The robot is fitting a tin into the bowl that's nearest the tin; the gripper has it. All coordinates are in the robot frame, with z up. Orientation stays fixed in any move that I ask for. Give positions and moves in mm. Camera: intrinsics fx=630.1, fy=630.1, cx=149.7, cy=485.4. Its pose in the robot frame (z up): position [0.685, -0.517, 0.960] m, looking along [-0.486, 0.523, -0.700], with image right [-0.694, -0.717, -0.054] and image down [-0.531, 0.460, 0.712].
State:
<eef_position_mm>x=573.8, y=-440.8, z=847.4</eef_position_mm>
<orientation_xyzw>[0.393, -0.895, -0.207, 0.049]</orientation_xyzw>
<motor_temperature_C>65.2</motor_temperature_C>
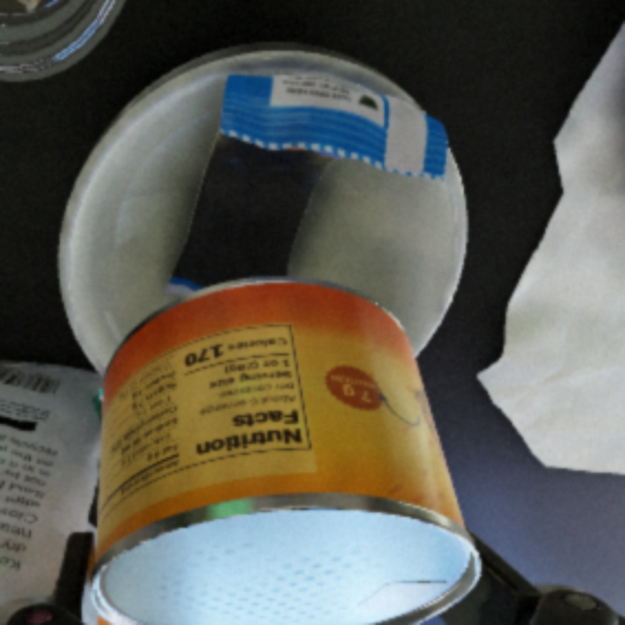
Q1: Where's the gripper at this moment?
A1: x=573.8, y=-440.8, z=847.4
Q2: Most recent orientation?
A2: [0.393, -0.895, -0.207, 0.049]
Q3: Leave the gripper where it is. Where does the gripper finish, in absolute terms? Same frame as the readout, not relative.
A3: x=573.8, y=-440.8, z=847.4
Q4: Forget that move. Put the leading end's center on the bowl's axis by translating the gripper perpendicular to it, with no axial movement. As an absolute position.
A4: x=585.2, y=-452.4, z=847.4
